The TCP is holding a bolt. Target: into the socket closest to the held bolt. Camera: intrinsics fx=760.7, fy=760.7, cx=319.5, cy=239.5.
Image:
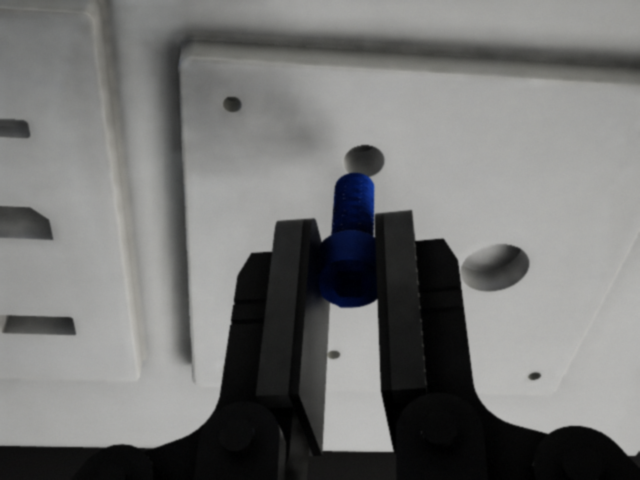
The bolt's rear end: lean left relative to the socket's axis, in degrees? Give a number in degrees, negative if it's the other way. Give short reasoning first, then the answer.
Leading end at (354, 187)
20 mm back along its center line: (351, 253)
If it were straight, that would be at (361, 255)
The difference has a component of 9.5 px left
At about 5.28 px/mm, that's 9.5 / 5.28 = 1.8 mm
Its rear end leans asin(1.8 / 20) = 5° that way, so its leading end points right
Answer: 5

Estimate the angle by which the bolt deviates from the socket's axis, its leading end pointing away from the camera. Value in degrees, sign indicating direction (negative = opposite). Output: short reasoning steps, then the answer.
If it were straight, the bolt would be seen about 41° from end-on
It's seen about 39° from end-on
Its rear end leans 41 - 39 = 2° towards the camera, so its leading end points away from the camera
Answer: 2

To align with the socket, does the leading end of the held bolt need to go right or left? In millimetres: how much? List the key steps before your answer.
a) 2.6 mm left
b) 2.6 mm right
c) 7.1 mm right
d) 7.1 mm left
Leading end at (354, 187), socket at (363, 162)
Gap along the axis ≈ 10.7 mm
Pushed straight in, it lands at (351, 155)
Its miss has a component of 11.8 px left
Scale that way ≈ 4.56 px/mm
Offset = 11.8 / 4.56 = 2.6 mm
Answer: b

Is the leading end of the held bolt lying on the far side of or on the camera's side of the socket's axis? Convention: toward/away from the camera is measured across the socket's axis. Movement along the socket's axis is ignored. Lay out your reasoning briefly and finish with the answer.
Leading end at (354, 187), socket at (363, 162)
Gap along the axis ≈ 10.7 mm
Pushed straight in, it lands at (351, 155)
Its miss has a component of 7.7 px towards the camera
Scale that way ≈ 3.59 px/mm
Offset = 7.7 / 3.59 = 2.1 mm
Answer: Camera's side
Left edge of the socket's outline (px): (343, 164)
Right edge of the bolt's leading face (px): (374, 186)
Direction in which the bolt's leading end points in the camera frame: [0.06, -0.67, 0.74]
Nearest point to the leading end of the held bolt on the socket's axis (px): (367, 193)
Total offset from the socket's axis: 3.4 mm
